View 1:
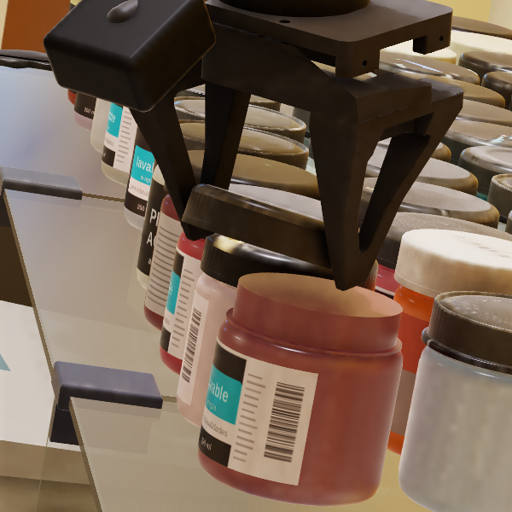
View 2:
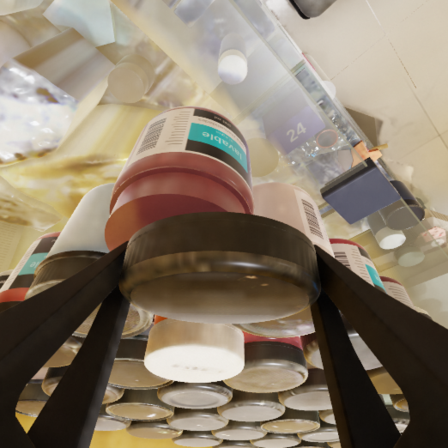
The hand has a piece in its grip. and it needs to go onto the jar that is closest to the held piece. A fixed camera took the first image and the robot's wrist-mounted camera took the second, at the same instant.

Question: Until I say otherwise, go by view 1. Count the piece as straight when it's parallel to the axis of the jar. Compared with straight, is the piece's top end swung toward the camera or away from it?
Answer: The top end is swung away from the camera.
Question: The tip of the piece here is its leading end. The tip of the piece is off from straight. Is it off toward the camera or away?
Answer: toward
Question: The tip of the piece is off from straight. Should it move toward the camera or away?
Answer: away
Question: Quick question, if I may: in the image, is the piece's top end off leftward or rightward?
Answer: It is off 7° rightward.
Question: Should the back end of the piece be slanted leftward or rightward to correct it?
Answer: It should be slanted leftward.
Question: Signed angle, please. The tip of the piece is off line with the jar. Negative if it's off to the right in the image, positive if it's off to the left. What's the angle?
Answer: 7°
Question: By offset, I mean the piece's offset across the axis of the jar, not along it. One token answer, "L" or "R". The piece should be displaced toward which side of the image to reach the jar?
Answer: R
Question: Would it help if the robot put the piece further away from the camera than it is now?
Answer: No
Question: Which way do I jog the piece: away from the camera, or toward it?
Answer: toward
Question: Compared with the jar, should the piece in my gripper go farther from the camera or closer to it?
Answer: It should go closer to the camera.
